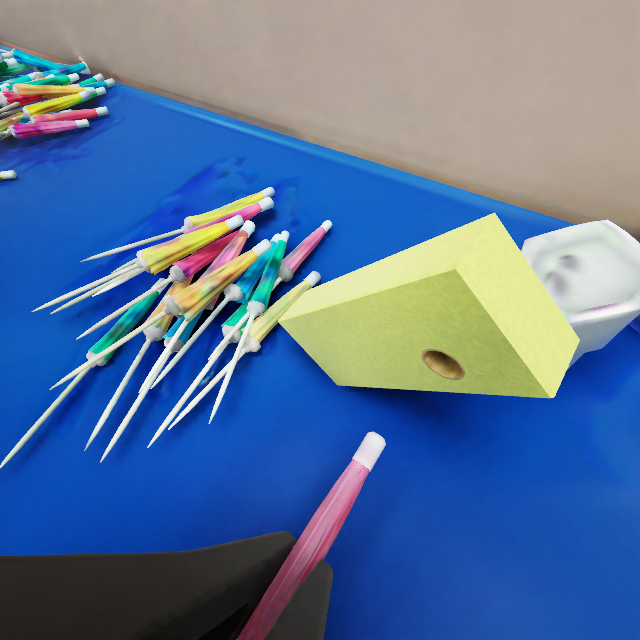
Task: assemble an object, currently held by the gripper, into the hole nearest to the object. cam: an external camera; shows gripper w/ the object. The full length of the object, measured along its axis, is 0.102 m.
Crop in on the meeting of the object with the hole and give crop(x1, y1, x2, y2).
crop(250, 270, 500, 520)
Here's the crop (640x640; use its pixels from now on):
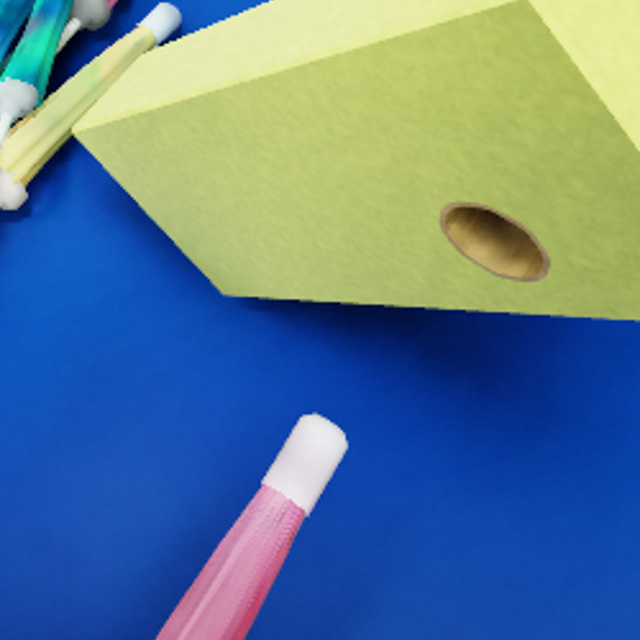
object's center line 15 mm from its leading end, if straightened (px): [240, 558]
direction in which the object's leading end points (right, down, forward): [0.56, -0.75, 0.34]

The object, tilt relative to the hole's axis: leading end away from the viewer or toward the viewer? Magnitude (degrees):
6 degrees toward

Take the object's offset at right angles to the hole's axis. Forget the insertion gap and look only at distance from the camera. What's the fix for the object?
Move it toward the camera.

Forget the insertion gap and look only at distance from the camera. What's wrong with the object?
Too far from the camera.
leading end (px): [329, 422]
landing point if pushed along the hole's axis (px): [451, 238]
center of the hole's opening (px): [492, 242]
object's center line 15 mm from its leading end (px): [245, 564]

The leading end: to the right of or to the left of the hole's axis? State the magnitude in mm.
3.6 mm left

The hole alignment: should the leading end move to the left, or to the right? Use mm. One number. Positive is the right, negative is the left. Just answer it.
3.6
